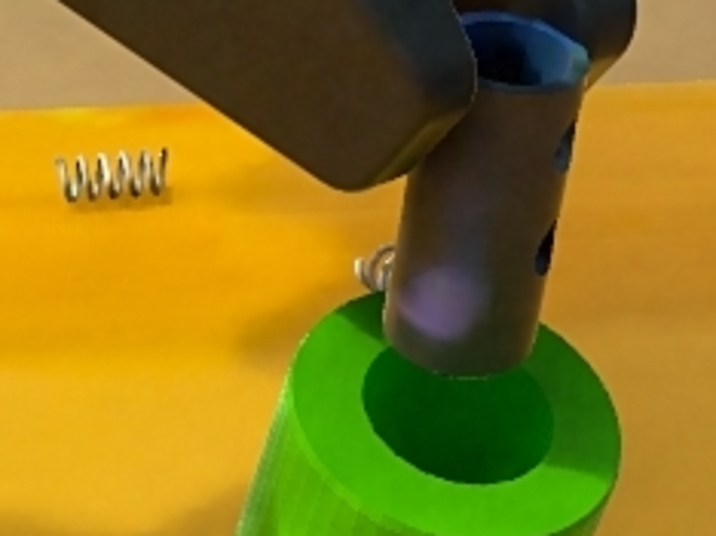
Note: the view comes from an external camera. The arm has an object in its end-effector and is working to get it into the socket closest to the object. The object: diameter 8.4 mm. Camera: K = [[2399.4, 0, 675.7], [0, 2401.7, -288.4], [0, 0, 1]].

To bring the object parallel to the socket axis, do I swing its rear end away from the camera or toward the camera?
Toward

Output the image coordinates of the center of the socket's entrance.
[459, 407]

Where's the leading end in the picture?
[458, 334]

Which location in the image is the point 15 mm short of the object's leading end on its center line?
[501, 101]

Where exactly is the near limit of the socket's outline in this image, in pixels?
[434, 476]

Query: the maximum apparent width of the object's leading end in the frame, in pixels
153 px

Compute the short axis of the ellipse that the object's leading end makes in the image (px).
93 px

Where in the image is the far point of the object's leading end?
[475, 291]

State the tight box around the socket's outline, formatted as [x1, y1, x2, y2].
[361, 335, 554, 484]

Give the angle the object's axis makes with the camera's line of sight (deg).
53.8 degrees

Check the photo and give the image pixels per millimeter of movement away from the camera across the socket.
12.8

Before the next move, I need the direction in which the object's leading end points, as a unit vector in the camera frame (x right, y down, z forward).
[-0.18, 0.92, 0.36]

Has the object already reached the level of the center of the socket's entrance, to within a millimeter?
No

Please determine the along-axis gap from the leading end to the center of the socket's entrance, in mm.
3.8 mm

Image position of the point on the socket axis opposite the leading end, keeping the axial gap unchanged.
[477, 357]

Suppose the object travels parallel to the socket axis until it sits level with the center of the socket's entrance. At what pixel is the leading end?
[439, 384]

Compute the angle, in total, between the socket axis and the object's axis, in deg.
9.2 degrees
